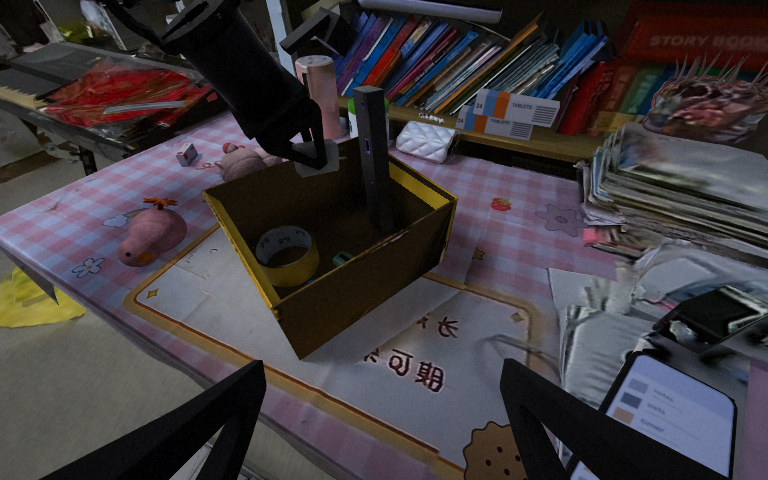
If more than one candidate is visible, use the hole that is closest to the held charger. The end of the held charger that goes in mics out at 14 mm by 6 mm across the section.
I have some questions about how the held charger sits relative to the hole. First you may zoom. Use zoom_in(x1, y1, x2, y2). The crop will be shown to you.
zoom_in(300, 100, 400, 200)
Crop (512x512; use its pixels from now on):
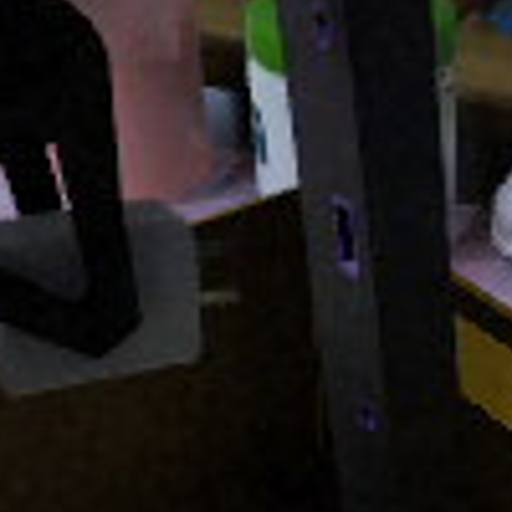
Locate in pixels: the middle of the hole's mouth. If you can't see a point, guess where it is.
(345, 237)
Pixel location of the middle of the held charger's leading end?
(235, 269)
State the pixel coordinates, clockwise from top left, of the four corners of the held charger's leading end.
(228, 238), (239, 245), (241, 300), (230, 292)
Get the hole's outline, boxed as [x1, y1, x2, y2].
[334, 201, 356, 272]
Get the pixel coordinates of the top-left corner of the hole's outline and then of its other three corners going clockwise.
(334, 201), (349, 209), (356, 272), (341, 263)
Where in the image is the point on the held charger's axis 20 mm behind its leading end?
(161, 282)
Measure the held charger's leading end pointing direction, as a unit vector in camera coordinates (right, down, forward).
[0.84, -0.29, 0.46]
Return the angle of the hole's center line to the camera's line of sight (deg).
66
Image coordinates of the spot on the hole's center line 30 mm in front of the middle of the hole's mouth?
(239, 267)
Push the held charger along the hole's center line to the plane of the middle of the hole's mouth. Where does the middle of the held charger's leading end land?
(338, 240)
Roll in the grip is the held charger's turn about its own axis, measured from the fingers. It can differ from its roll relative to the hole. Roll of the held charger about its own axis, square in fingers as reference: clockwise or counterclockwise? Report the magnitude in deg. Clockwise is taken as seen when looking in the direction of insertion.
Can't tell exactly from this view: somewhere between 27° clockwise and 14° counterclockwise. I'd look again from closer, or from another side.
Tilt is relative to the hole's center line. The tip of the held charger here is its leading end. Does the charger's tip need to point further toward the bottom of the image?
No
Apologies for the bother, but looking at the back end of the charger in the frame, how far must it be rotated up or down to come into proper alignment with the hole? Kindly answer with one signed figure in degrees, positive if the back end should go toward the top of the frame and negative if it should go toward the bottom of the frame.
-6°
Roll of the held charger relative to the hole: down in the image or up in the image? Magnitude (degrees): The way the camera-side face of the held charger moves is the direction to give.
Can't tell exactly from this view: probably between 9° up and 32° down. A closer look or another angle would help.
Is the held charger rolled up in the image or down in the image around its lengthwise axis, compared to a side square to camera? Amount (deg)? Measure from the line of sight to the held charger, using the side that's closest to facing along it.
Hard to tell from this view: probably between 7° up and 34° down. A closer look or another angle would help.
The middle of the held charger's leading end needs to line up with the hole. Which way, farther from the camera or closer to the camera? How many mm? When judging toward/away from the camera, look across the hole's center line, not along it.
Hard to tell from this view: somewhere between 16 mm closer and 2 mm closer. I'd look again from closer, or from another side.
